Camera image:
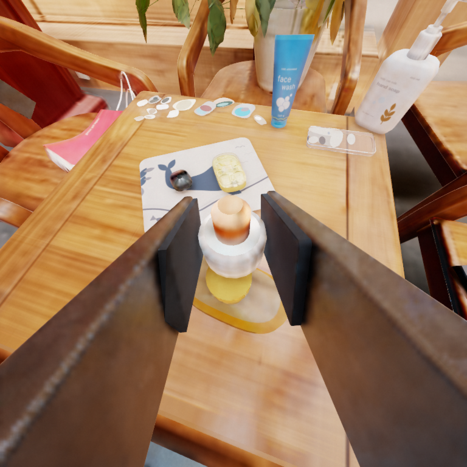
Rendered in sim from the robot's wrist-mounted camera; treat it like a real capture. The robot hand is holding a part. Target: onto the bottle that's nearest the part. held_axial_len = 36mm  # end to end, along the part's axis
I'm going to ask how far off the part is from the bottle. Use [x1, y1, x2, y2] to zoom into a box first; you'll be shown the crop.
[150, 180, 320, 350]
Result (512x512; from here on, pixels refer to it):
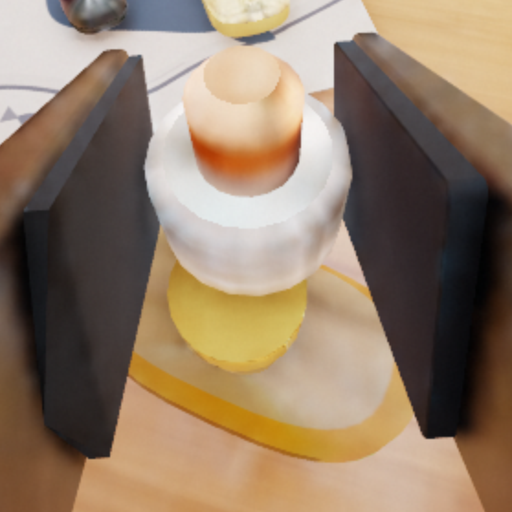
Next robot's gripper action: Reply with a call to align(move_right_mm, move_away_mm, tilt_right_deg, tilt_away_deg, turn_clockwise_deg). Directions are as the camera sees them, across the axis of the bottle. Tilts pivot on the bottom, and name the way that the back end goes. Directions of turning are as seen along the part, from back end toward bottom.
align(-4.8, -11.4, -1, -5, 0)
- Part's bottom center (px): [252, 210]
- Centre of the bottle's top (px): [237, 288]
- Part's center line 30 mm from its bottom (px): [244, 105]
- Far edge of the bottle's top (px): [227, 222]
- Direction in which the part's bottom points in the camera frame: [0.04, 0.53, 0.85]
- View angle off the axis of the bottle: 14.0 degrees
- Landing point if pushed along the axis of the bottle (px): [253, 224]
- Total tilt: 5.6 degrees
